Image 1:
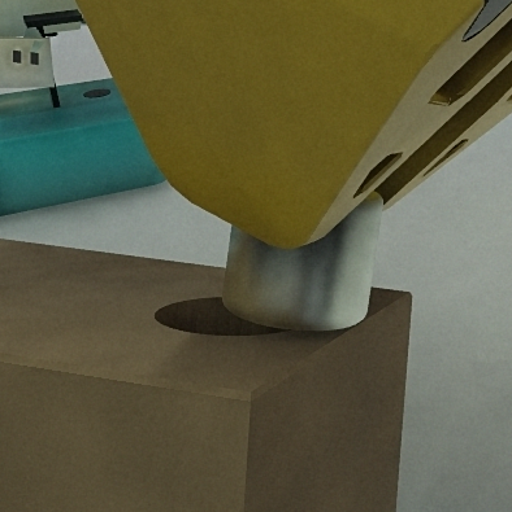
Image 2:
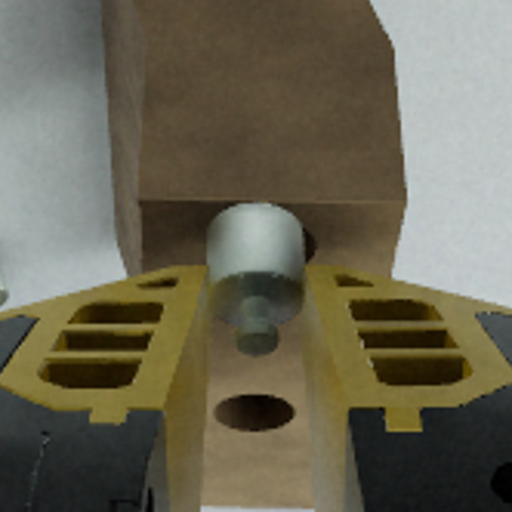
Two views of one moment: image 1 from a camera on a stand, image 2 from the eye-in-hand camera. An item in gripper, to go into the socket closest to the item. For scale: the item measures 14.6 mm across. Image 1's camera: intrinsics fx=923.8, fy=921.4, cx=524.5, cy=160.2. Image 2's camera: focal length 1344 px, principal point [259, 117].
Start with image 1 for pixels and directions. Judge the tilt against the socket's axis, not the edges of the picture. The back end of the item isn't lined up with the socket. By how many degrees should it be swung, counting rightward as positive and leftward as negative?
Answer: -4°
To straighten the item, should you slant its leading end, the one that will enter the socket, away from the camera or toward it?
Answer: toward
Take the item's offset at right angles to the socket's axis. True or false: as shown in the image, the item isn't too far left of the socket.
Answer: True
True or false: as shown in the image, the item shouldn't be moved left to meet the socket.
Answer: False
